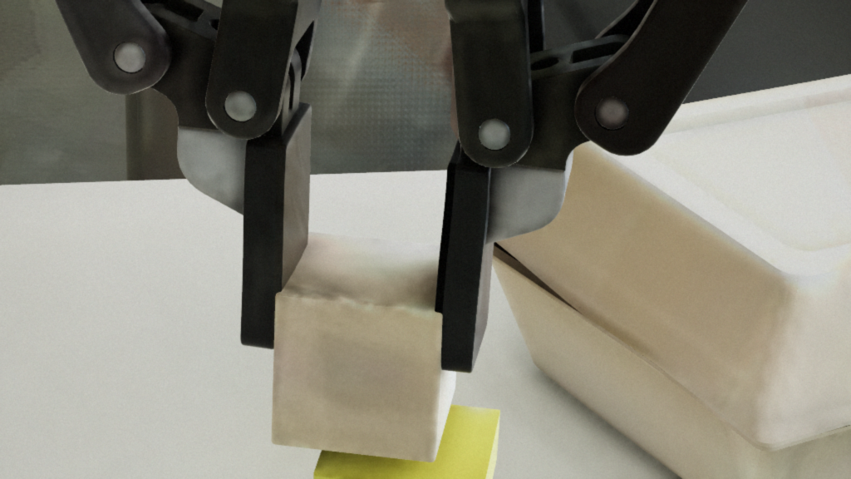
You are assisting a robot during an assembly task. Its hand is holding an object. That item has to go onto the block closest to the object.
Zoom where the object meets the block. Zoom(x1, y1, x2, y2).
zoom(80, 49, 510, 479)
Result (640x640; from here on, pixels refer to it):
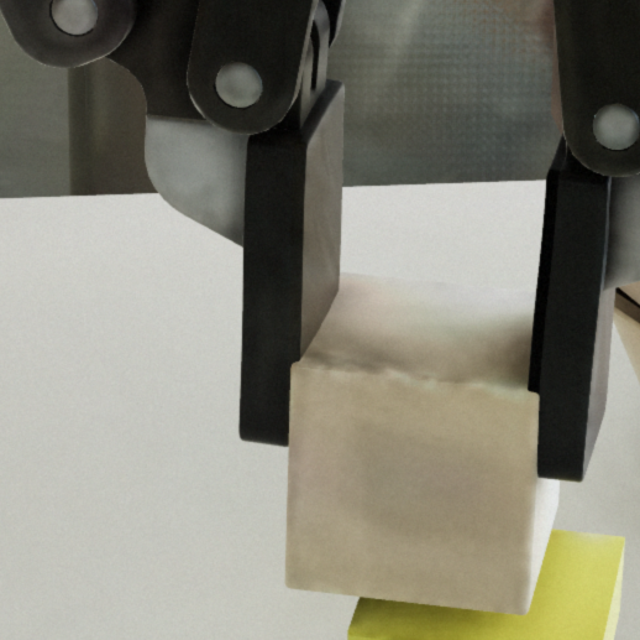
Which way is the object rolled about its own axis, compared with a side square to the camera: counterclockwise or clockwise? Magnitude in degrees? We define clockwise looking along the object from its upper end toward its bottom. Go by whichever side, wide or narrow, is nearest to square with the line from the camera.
Clockwise, 8 degrees
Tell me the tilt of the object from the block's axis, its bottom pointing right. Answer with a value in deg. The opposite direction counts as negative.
0
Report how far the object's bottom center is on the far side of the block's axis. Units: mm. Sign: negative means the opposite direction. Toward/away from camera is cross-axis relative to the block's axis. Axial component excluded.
1
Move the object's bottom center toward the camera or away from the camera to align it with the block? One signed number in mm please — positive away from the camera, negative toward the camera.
-1
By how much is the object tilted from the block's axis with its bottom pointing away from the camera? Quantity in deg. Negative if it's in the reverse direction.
-3
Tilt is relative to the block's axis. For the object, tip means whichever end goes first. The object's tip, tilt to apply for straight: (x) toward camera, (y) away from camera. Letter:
y
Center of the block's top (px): (490, 582)
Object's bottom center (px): (425, 548)
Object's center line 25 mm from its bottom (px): (434, 355)
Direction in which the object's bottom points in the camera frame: [-0.05, 0.92, 0.39]
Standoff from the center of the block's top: 4 mm
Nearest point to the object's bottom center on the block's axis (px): (492, 553)
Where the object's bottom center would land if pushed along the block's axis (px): (423, 577)
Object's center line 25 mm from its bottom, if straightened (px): (432, 360)
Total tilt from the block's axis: 3 degrees
